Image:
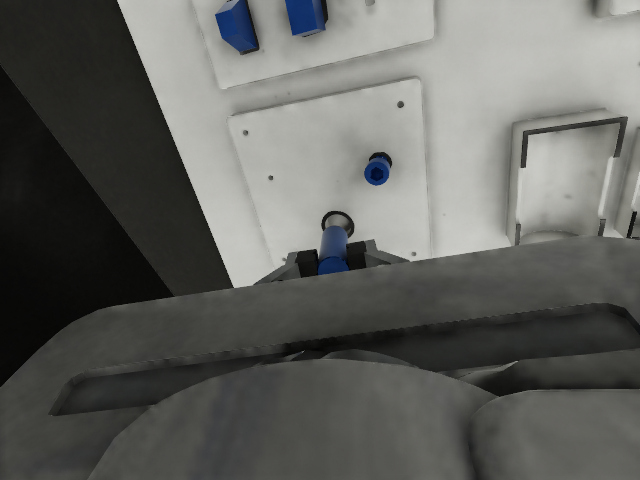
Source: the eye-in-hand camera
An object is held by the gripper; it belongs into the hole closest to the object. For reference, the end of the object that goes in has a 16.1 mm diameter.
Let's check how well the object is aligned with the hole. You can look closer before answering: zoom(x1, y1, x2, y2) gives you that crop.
zoom(280, 190, 390, 300)
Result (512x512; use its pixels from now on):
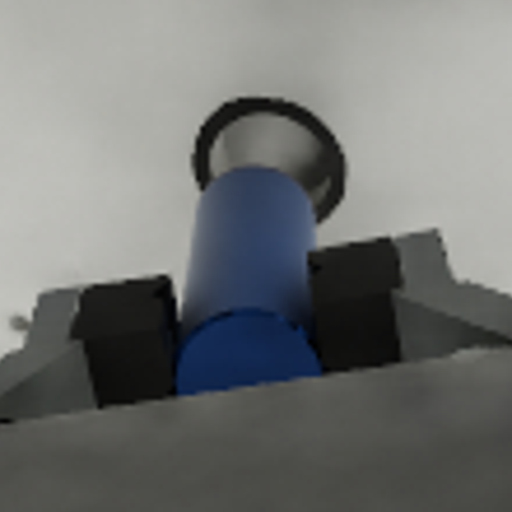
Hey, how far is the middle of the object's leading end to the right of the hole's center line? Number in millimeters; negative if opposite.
0.9
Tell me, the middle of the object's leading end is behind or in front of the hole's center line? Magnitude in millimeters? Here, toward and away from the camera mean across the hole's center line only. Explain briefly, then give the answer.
Leading end at [254, 221], hole at [269, 169]
Gap along the axis ≈ 10.6 mm
Pushed straight in, it lands at [270, 183]
Its miss has a component of 12.7 px away from the viewer
Scale that way ≈ 6.19 px/mm
Offset = 12.7 / 6.19 = 2.1 mm
Answer: Behind, 2.1 mm
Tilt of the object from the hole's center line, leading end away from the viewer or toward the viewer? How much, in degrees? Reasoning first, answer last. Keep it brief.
Leading end at [254, 221]
30 mm back along its center line: [251, 304]
If it were straight, that would be at [200, 346]
The difference has a component of 52.5 px toward the viewer
At about 6.92 px/mm, that's 52.5 / 6.92 = 7.6 mm
Its rear end leans asin(7.6 / 30) = 15° that way, so its leading end points away from the viewer
Answer: Away, 15 degrees
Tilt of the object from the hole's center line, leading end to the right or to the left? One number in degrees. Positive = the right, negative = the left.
-7
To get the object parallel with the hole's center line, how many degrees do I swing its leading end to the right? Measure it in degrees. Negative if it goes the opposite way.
7
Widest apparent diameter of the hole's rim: 123 px
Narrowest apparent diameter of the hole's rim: 106 px
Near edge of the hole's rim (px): [291, 119]
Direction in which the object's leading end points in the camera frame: [0.06, -0.33, 0.94]
